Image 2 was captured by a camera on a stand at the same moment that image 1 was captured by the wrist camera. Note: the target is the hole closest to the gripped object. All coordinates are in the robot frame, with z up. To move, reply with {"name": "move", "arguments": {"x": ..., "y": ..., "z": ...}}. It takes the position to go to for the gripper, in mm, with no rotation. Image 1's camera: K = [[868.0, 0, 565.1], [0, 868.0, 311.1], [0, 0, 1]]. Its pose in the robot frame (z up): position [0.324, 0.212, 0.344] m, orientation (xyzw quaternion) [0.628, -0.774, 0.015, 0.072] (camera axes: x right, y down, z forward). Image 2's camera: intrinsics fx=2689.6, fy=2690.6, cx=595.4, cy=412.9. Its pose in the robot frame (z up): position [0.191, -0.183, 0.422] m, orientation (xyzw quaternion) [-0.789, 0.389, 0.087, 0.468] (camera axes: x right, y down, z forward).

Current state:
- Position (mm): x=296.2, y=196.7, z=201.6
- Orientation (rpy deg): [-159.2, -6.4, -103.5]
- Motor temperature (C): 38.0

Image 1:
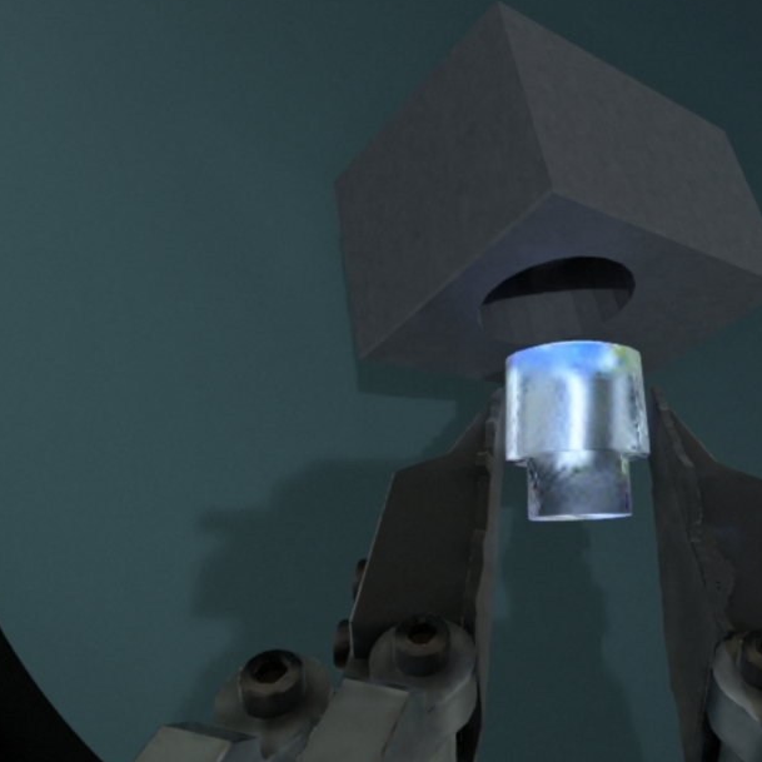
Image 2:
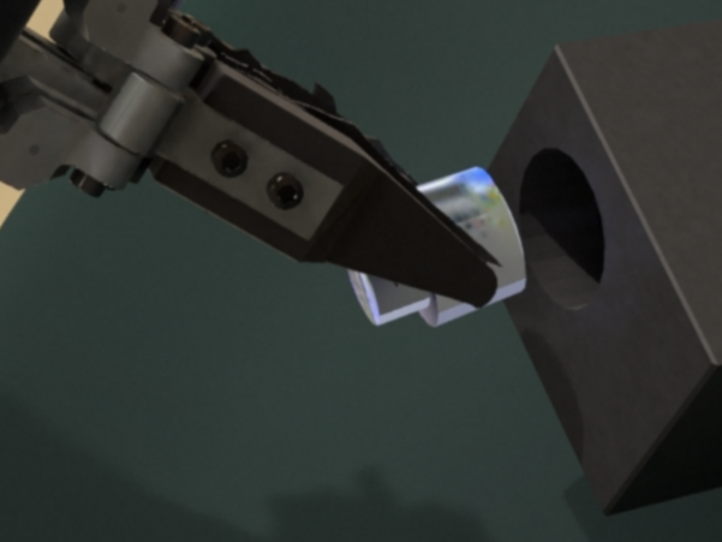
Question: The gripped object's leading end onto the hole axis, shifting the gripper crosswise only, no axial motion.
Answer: {"name": "move", "arguments": {"x": 295.0, "y": 196.6, "z": 199.8}}
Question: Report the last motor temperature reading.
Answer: 38.0 C
